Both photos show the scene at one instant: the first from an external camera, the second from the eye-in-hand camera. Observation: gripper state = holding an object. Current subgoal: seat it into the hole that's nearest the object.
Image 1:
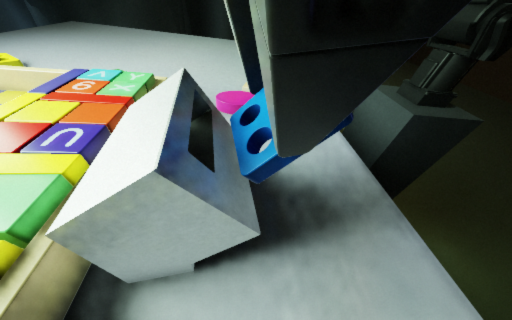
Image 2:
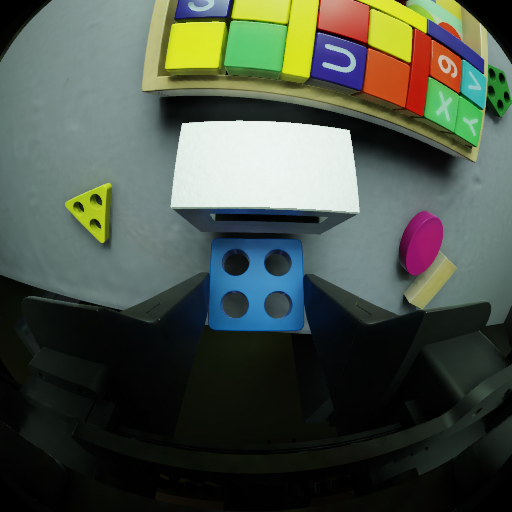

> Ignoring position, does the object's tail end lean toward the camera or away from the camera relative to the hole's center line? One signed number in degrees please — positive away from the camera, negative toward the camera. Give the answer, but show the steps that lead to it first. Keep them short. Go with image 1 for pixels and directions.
If it were straight, the object would be seen about 76° from end-on
It's seen about 70° from end-on
Its tail end leans 76 - 70 = 6° toward the camera, so its leading end points away from the camera
Final answer: -6
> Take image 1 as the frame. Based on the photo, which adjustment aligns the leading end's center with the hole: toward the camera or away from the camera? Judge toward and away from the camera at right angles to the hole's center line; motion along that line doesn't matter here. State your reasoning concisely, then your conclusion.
Image 1: leading end at [239, 147], hole at [203, 123]
Image 2: leading end at [256, 240], hole at [268, 218]
Let g be the gap along the axis, d the offset away from image 1's camera, and s the offset downward in image 1
s ≈ 17.3 mm
In image 1 it looks 8.3 mm out along the axis: 0.94 g + 0.34 d - 0.04 s = 8.3
In image 2 it looks -6.0 mm across the axis (right is positive): 0.8 d - 0.59 s = -6.0
Solving: g = 7.7 mm, d = 5.3 mm
Final answer: Toward
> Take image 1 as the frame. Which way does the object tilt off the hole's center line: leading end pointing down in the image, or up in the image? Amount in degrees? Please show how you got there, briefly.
Leading end at [239, 147]
10 mm back along its center line: [255, 134]
If it were straight, that would be at [257, 136]
The difference has a component of 3.3 px up in the image
At about 2.14 px/mm, that's 3.3 / 2.14 = 1.5 mm
Its tail end leans asin(1.5 / 10) = 9° that way, so its leading end points down in the image
Final answer: Down, 9°
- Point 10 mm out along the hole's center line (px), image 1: [221, 112]
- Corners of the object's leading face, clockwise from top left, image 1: [228, 118], [239, 127], [254, 185], [240, 177]
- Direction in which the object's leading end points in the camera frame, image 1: [-0.77, 0.55, 0.32]
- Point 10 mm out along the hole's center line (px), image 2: [268, 241]
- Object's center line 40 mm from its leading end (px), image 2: [256, 322]
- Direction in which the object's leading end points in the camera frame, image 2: [0.01, -0.97, 0.24]
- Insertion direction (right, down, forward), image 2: [0.02, -1.00, 0.07]
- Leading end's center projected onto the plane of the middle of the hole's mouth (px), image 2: [257, 225]
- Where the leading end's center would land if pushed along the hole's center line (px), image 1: [226, 154]
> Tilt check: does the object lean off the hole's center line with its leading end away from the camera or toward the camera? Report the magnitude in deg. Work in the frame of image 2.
Away, 10°
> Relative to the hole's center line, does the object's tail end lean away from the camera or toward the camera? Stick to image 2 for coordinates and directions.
Toward
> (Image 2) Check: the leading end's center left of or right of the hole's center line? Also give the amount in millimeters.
Left, 5.5 mm
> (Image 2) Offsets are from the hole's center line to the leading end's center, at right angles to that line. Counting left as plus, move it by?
-5.5 mm
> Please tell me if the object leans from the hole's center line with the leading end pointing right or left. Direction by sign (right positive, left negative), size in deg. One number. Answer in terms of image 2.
-1
